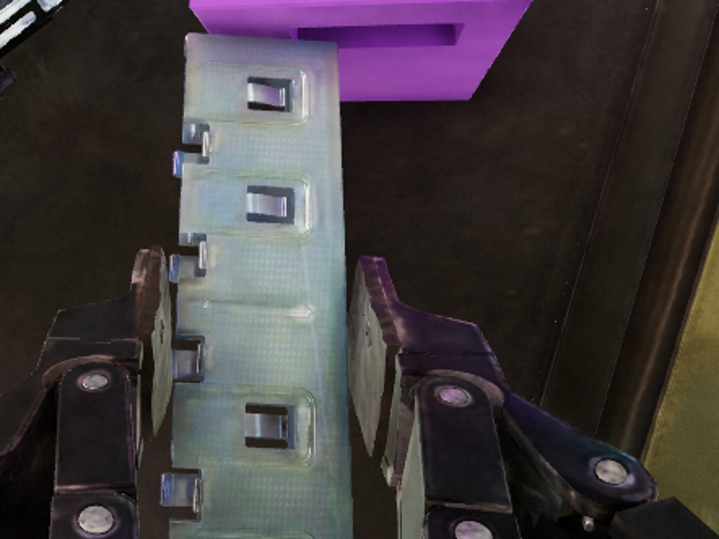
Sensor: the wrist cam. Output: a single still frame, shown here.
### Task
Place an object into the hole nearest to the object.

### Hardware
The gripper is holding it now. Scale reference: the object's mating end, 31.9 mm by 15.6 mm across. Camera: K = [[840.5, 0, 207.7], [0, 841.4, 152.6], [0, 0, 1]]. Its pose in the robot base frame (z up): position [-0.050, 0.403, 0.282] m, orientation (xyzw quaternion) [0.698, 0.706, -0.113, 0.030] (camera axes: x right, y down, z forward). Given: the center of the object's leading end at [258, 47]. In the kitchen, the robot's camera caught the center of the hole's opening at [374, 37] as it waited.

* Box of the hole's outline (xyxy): [287, 22, 465, 49]
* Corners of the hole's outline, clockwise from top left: [287, 27], [465, 22], [456, 45], [295, 49]
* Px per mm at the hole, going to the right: 4.8
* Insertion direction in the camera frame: [0.02, -0.99, 0.11]
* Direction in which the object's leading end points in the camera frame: [0.04, -0.95, 0.32]
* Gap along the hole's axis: 1.9 mm
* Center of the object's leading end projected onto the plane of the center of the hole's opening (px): [258, 38]
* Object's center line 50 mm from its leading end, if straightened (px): [254, 282]
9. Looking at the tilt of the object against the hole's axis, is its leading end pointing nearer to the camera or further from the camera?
Further
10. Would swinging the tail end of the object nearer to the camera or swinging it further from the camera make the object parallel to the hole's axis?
Further
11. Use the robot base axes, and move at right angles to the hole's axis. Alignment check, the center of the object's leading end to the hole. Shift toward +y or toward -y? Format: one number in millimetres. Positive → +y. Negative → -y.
24.5
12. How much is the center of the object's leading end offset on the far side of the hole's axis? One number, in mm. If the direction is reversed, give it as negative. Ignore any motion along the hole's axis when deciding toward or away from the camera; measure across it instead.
0.3
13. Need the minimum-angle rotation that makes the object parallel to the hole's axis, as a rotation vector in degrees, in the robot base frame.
[0, 12, -1]
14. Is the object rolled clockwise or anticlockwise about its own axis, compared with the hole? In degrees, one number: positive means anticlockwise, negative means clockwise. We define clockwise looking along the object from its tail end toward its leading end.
-14
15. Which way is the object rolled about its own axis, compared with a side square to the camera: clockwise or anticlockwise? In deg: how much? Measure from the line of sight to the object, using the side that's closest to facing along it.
Clockwise, 6°
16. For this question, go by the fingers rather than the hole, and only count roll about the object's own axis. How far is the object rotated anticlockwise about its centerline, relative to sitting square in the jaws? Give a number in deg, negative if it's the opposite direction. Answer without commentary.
-4
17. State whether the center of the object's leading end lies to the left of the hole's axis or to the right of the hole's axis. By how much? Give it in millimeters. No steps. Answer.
Left, 24.5 mm
